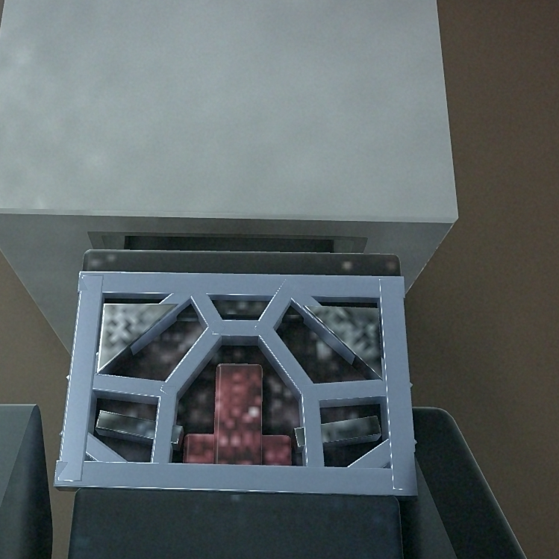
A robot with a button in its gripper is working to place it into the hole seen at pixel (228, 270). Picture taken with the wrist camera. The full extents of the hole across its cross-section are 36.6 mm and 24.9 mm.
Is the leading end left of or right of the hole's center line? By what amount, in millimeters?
1.5 mm right
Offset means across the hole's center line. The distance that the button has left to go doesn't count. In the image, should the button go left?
Yes
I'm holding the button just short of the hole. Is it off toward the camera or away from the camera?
It's off toward the camera.
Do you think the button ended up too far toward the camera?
Yes
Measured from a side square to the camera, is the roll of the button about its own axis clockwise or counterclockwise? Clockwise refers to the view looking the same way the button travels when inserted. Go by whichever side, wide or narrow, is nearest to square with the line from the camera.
Clockwise
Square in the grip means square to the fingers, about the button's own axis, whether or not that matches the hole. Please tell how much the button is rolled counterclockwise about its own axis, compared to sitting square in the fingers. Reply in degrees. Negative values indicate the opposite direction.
0
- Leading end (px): (239, 286)
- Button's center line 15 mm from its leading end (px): (239, 408)
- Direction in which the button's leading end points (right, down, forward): [0.02, -0.93, 0.37]
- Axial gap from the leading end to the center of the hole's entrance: 11.4 mm
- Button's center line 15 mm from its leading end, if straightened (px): (238, 409)
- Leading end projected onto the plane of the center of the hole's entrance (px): (241, 202)
